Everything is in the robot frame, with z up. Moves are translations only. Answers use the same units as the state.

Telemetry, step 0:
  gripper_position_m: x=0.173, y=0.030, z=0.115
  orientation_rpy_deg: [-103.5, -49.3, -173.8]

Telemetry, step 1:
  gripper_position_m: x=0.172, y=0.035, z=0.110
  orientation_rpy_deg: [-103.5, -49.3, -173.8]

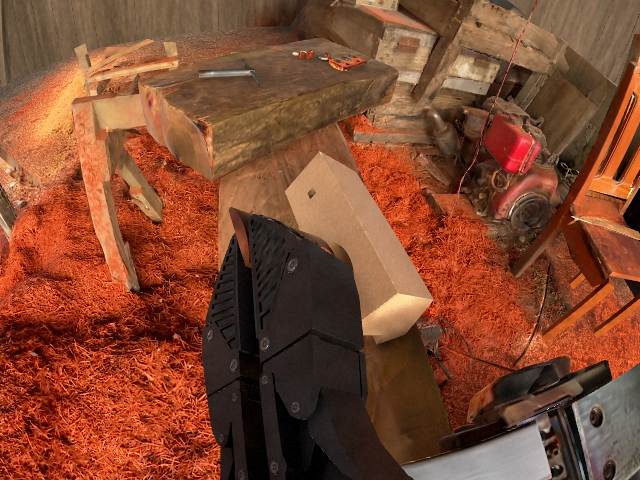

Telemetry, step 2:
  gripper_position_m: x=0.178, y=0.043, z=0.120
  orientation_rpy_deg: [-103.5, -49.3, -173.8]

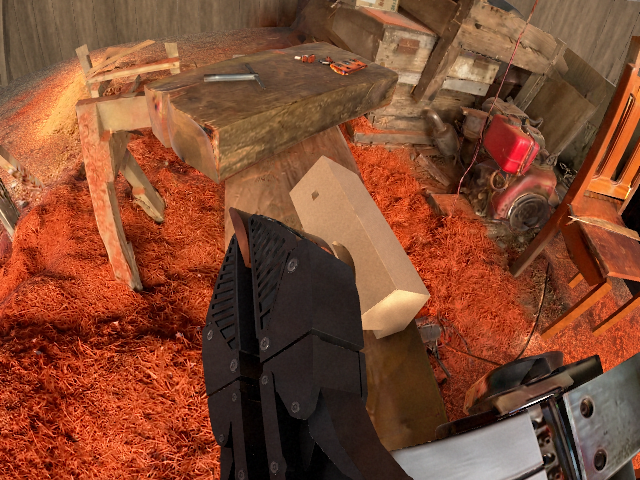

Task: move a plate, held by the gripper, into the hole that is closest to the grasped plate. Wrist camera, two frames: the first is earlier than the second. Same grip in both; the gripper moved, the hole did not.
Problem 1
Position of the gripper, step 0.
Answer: x=0.173, y=0.030, z=0.115
